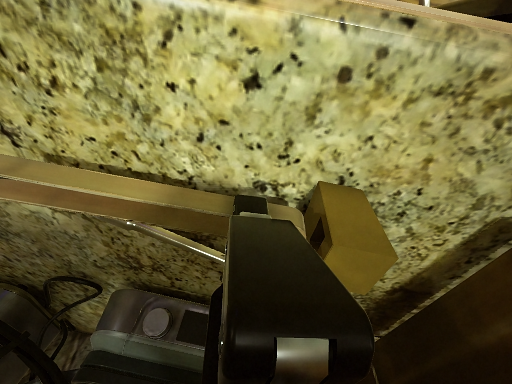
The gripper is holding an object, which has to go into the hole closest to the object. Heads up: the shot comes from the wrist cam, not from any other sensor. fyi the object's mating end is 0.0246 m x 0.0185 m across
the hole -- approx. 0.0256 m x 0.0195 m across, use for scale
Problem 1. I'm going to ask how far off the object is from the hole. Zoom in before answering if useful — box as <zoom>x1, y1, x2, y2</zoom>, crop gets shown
<zoom>160, 140, 350, 330</zoom>
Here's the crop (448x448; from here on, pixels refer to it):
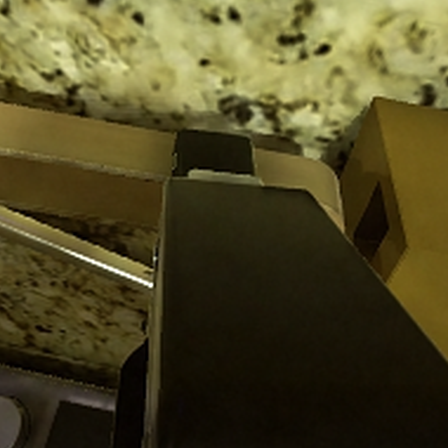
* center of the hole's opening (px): (368, 233)
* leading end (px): (339, 214)
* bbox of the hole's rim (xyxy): [352, 179, 389, 287]
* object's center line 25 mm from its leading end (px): (258, 199)
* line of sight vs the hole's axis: 72°
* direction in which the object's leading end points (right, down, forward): [0.98, 0.18, 0.04]
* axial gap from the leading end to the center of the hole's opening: 8.7 mm
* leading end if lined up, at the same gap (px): (339, 226)
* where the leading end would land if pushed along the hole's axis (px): (367, 220)
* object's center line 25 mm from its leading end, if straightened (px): (258, 196)
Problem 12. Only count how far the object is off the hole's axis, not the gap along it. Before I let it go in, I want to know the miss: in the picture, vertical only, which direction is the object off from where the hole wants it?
Up
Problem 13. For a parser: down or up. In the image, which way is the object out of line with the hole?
up
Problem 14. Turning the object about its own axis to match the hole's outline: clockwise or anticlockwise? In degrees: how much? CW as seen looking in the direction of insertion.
3° anticlockwise
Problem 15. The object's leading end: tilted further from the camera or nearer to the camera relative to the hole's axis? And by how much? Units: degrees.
3° further
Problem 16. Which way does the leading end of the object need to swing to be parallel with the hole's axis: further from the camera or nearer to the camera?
nearer
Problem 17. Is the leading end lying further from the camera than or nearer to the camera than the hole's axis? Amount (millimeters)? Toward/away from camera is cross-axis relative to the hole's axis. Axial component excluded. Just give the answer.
2.9 mm further
